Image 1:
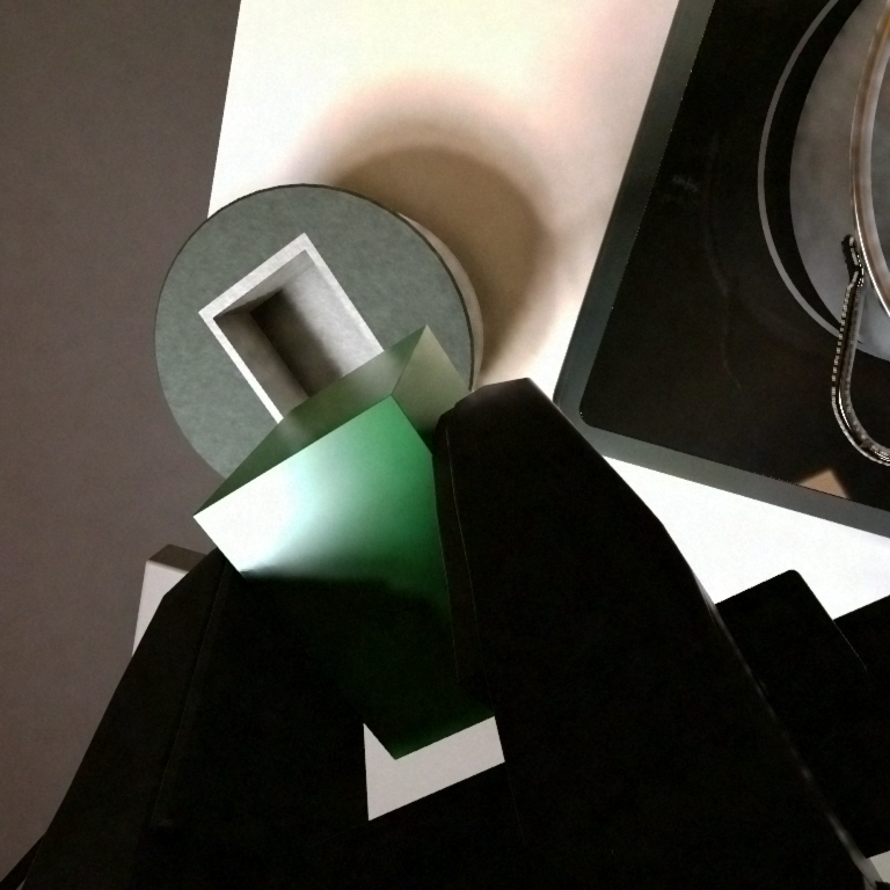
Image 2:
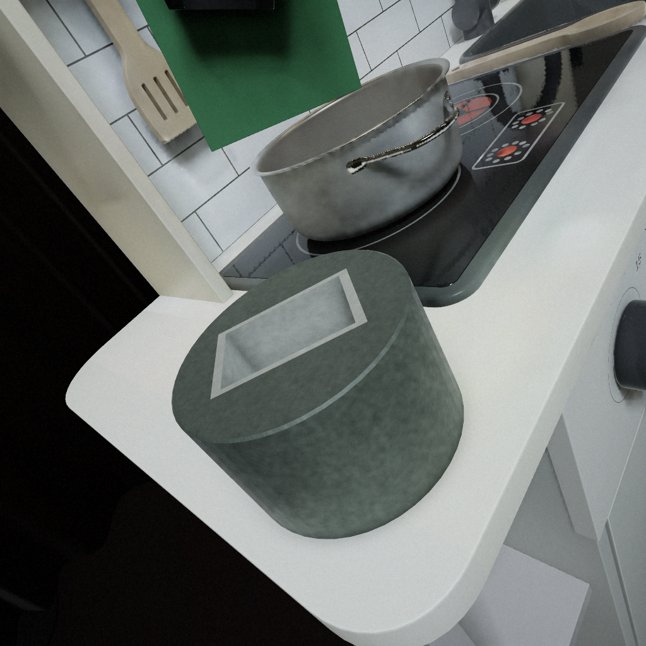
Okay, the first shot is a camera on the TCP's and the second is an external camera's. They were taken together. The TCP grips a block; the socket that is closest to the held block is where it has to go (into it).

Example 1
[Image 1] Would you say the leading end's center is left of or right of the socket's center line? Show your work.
Leading end at [425, 468], socket at [309, 359]
Gap along the axis ≈ 46.2 mm
Pushed straight in, it lands at [451, 410]
Its miss has a component of 140.7 px right
Scale that way ≈ 4.32 px/mm
Offset = 140.7 / 4.32 = 32.6 mm
=> Right
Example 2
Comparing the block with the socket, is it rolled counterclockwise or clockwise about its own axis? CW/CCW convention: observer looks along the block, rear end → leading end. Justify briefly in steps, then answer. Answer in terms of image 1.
Across its leading end, its midline runs from [356, 368] to [487, 558]
Matched to the socket, that would run from [353, 370] to [490, 557]
So it's rolled about 2° clockwise
=> Clockwise
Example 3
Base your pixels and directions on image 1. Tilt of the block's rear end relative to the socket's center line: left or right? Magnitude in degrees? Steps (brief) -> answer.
Leading end at [425, 468]
30 mm back along its center line: [400, 567]
If it were straight, that would be at [391, 541]
The difference has a component of 8.4 px right
At about 8.44 px/mm, that's 8.4 / 8.44 = 1.0 mm
Its rear end leans asin(1.0 / 30) = 2° that way, so its leading end points left
=> Right, 2°
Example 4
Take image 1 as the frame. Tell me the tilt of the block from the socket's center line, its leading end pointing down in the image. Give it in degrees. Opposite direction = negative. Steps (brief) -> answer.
Leading end at [425, 468]
30 mm back along its center line: [400, 567]
If it were straight, that would be at [391, 541]
The difference has a component of 26.2 px down in the image
At about 7.9 px/mm, that's 26.2 / 7.9 = 3.3 mm
Its rear end leans asin(3.3 / 30) = 6° that way, so its leading end points up in the image
=> -6
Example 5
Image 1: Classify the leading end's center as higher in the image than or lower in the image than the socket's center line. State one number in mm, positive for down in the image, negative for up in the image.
11.3
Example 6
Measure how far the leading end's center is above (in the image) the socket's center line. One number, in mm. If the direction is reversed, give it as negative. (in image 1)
-11.3
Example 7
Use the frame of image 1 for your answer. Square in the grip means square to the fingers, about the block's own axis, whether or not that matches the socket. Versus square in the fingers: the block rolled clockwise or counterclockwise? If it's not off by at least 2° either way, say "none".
none
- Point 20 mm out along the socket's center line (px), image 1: [279, 371]
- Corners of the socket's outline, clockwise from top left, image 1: [212, 318], [305, 249], [407, 400], [313, 460]
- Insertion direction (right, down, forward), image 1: [0.10, -0.25, 0.96]
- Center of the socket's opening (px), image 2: [283, 328]
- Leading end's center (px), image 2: [283, 111]
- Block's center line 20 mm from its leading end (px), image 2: [249, 24]
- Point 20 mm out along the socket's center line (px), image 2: [245, 273]
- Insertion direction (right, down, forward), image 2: [0.45, 0.73, 0.52]
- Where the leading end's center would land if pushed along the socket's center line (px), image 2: [356, 254]
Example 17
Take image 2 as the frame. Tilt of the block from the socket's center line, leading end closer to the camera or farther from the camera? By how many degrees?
Farther, 3°
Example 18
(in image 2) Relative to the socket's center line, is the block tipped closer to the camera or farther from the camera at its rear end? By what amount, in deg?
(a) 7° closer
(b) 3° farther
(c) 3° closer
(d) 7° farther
c
